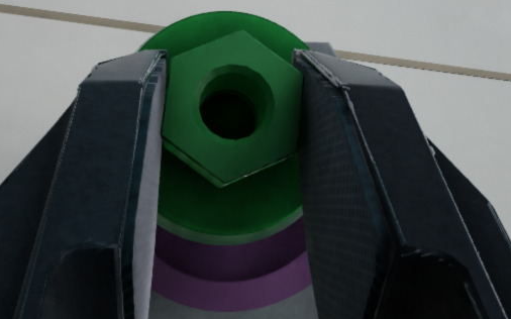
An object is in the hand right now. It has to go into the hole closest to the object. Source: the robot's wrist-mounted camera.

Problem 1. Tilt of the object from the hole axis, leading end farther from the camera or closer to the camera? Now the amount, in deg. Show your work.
Leading end at (224, 125)
20 mm back along its center line: (232, 106)
If it were straight, that would be at (206, 66)
The difference has a component of 41.6 px closer to the camera
At about 5.69 px/mm, that's 41.6 / 5.69 = 7.3 mm
Its back end leans asin(7.3 / 20) = 21° that way, so its leading end points farther from the camera
Answer: Farther, 21°
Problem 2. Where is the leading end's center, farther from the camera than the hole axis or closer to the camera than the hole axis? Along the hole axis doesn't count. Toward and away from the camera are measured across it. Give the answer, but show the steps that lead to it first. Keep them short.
Leading end at (224, 125), hole at (229, 172)
Gap along the axis ≈ 16.7 mm
Pushed straight in, it lands at (235, 162)
Its miss has a component of 7.5 px farther from the camera
Scale that way ≈ 4.57 px/mm
Offset = 7.5 / 4.57 = 1.6 mm
Answer: Farther
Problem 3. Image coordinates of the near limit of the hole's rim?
(263, 276)
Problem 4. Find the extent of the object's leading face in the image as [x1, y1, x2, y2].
[106, 13, 339, 245]
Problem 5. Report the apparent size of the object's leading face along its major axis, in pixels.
233 px
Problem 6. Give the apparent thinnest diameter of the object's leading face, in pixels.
229 px
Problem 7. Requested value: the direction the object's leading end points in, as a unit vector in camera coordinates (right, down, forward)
[-0.06, 0.19, 0.98]
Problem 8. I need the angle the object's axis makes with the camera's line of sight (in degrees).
9°
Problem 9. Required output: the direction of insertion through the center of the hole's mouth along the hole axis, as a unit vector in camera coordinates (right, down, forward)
[0.14, 0.50, 0.86]
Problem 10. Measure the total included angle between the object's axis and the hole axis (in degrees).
22°
